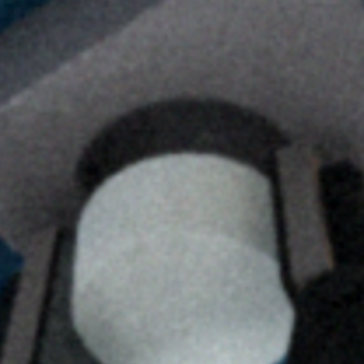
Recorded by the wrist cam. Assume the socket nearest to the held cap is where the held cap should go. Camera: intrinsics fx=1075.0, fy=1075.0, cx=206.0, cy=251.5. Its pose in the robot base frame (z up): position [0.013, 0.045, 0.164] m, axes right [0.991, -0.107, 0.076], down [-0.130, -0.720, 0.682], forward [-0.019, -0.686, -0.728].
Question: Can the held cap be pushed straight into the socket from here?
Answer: Not yet. Tilt the held cap's back end 2.7 degrees to the right, pivoting on its leading end. Move the held cap 2.0 mm toward the viewer. Then guide it straight in.
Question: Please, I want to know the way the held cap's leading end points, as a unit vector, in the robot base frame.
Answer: [0.05, -0.03, -1.00]
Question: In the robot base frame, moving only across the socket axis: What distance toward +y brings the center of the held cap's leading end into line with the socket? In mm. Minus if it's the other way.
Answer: 2.0
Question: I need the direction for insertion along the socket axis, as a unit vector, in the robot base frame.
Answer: [0.00, 0.00, -1.00]
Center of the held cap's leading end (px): (187, 242)
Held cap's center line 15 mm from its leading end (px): (189, 306)
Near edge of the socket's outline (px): (178, 96)
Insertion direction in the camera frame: [-0.08, -0.68, 0.73]
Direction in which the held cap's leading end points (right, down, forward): [-0.03, -0.66, 0.75]
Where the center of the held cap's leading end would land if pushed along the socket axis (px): (183, 200)
